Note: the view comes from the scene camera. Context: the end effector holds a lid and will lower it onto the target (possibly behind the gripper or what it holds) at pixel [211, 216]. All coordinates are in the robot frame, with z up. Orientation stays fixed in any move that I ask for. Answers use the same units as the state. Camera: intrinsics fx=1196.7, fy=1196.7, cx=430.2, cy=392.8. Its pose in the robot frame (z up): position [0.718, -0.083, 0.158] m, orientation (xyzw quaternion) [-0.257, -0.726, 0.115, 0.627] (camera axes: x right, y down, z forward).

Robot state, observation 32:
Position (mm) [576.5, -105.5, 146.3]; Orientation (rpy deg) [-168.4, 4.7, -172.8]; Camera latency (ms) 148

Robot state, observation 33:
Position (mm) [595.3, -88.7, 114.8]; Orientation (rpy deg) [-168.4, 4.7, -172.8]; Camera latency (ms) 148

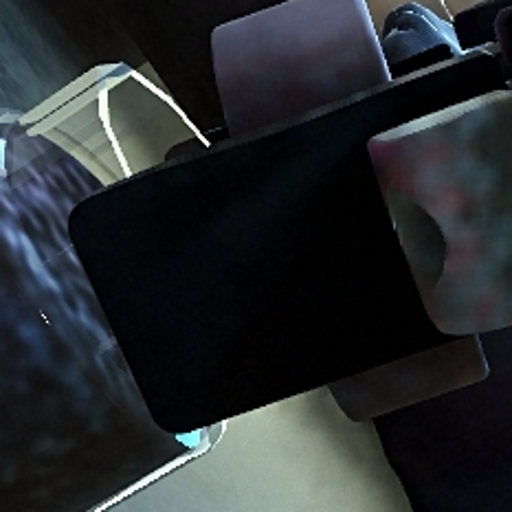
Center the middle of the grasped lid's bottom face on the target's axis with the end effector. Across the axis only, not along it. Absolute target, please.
[595.7, -94.1, 114.8]
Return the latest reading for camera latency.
148 ms
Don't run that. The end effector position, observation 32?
[576.5, -105.5, 146.3]
